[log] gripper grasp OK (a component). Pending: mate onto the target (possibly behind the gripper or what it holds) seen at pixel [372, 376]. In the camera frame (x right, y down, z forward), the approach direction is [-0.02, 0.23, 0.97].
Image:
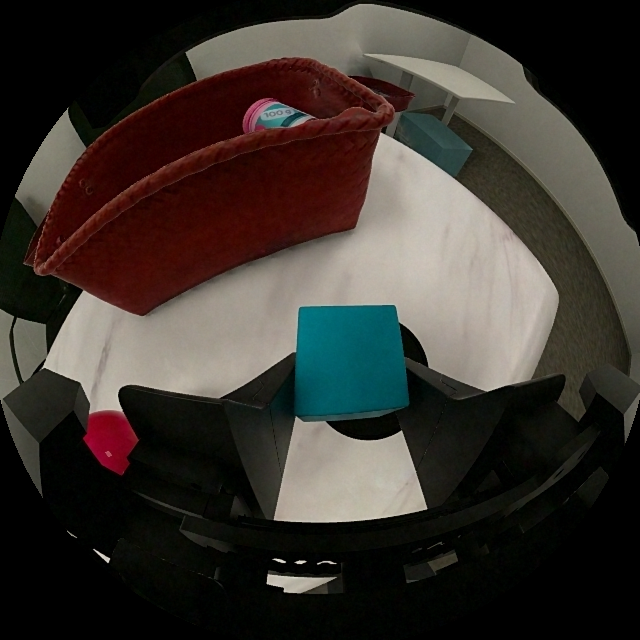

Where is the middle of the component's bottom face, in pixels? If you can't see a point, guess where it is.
(341, 380)
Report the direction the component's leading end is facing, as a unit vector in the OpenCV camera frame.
[-0.03, 0.48, 0.87]
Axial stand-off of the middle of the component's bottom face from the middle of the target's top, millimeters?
Can't tell exactly when looking along the axis: about 28 to 44 mm. A side view would help.
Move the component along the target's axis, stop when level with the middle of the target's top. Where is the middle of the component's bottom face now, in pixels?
(336, 378)
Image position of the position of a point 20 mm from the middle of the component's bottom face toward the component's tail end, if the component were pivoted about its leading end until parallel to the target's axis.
(346, 381)
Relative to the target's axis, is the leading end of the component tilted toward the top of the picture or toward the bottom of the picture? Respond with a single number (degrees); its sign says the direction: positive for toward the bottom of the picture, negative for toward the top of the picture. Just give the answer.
16
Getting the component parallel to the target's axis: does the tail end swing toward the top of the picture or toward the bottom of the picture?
Down
